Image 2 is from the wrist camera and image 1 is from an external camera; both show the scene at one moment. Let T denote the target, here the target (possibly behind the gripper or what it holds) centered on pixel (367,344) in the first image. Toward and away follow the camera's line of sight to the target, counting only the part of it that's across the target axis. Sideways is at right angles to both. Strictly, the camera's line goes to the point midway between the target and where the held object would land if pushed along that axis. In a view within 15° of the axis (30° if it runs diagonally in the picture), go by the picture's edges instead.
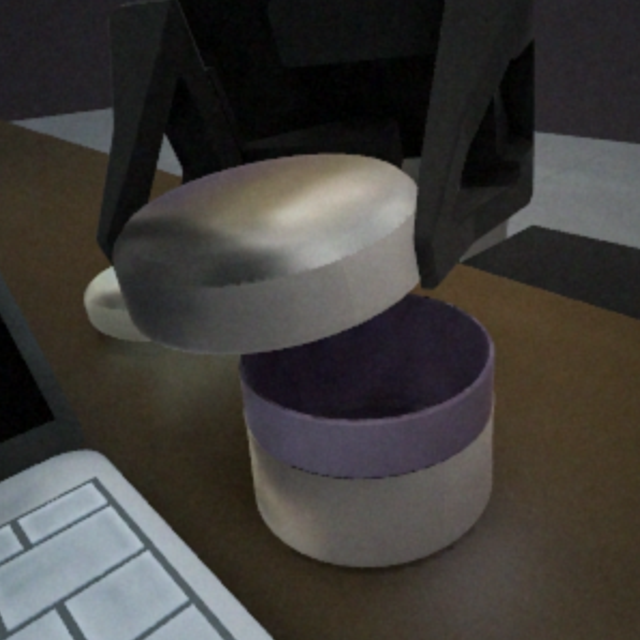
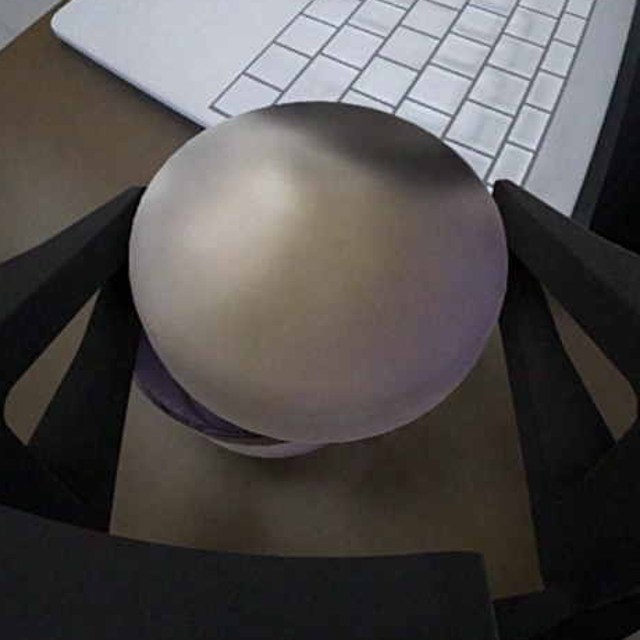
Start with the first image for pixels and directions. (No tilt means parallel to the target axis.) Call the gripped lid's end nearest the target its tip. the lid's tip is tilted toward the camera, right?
no
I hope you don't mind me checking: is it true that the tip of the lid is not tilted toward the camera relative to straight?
Yes
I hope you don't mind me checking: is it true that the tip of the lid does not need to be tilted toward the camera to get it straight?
No
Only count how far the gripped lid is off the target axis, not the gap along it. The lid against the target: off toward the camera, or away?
away
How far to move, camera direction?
5.8 mm toward the camera.
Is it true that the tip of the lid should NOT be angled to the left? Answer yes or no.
no
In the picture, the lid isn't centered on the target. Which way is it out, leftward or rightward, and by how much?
Leftward, 18.2 mm
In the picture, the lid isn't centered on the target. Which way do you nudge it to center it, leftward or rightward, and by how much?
Rightward, 18.2 mm
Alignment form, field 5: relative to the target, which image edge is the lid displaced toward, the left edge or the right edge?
Left edge
